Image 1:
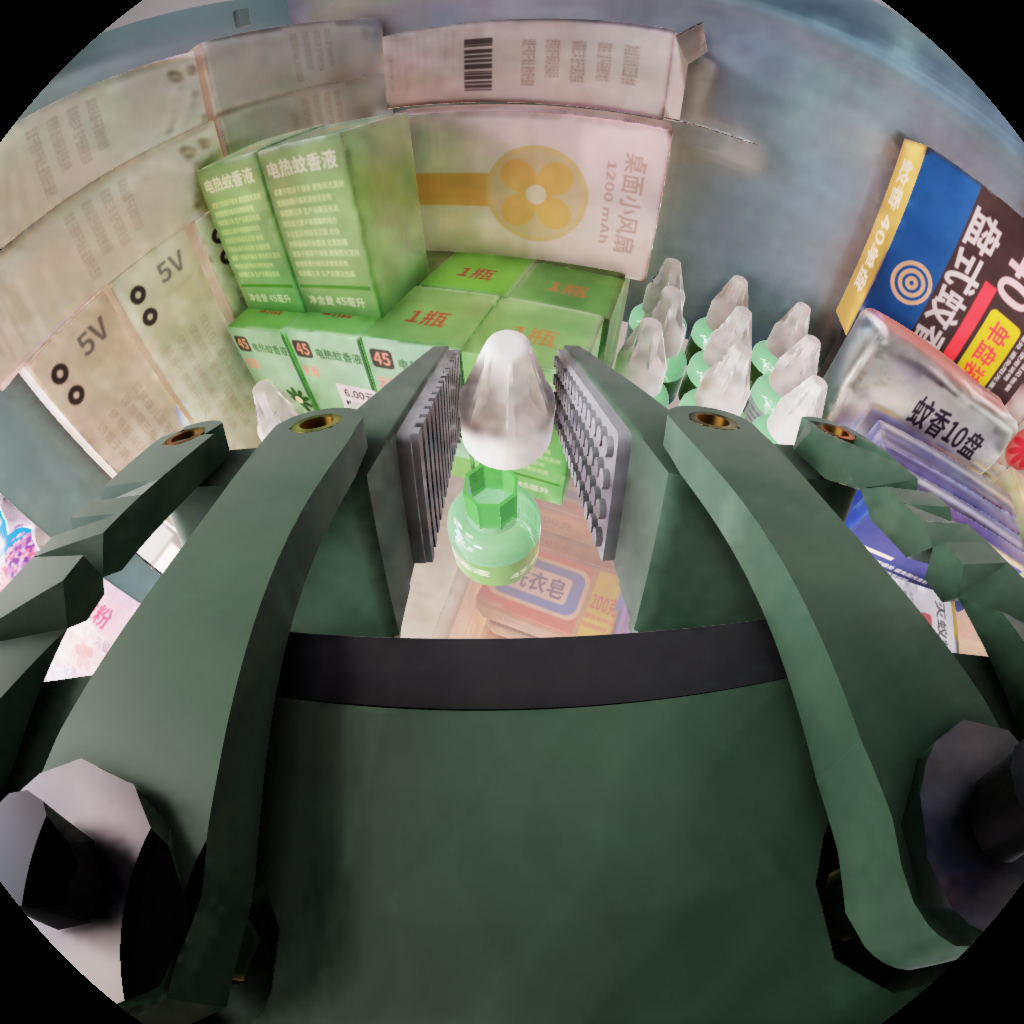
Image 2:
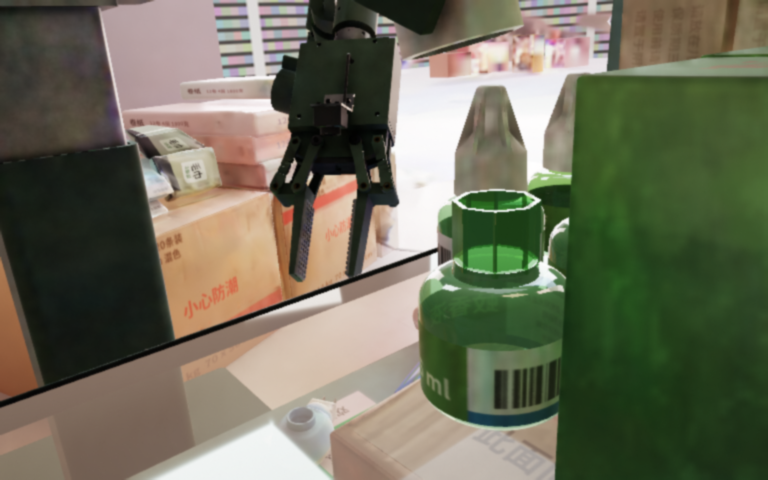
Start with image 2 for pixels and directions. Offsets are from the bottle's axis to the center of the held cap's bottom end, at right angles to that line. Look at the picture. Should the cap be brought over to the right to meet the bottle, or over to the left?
right
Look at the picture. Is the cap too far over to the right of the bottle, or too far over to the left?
left
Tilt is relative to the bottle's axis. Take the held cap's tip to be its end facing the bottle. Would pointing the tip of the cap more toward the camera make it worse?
Yes
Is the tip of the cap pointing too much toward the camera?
Yes
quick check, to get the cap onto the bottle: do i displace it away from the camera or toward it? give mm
away from the camera, 4.2 mm
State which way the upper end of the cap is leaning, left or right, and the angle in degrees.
Left, 12.5 degrees
